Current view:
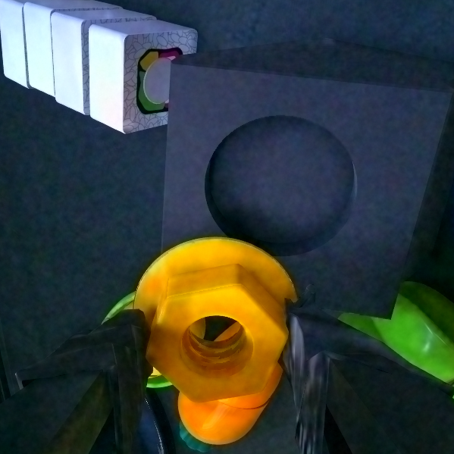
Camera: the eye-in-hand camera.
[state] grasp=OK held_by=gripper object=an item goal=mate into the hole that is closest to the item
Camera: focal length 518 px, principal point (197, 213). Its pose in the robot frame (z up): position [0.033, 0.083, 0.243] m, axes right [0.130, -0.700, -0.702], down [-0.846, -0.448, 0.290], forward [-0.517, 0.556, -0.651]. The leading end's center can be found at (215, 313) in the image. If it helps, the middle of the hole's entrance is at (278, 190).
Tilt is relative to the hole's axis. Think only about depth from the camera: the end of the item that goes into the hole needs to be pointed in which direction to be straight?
Toward the camera
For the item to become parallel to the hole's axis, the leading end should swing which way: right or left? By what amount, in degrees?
8° right
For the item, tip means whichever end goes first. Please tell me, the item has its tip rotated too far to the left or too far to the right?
Too far to the left.
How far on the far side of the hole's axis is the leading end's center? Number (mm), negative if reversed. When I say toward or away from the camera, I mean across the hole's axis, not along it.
18.4
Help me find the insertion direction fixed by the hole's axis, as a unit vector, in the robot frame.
[-0.10, 0.56, -0.82]
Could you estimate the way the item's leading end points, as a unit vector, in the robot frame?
[-0.20, 0.66, -0.72]
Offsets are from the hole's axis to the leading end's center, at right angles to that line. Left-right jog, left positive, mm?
-9.5 mm
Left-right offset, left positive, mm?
9.5 mm
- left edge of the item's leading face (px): (133, 303)
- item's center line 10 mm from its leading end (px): (216, 340)
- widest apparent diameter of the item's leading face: 164 px
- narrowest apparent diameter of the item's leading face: 144 px
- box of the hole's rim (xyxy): [205, 115, 357, 256]
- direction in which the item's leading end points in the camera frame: [0.02, -0.33, 0.94]
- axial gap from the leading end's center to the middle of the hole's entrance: 28.4 mm
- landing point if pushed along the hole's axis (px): (230, 249)
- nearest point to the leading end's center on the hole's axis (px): (275, 243)
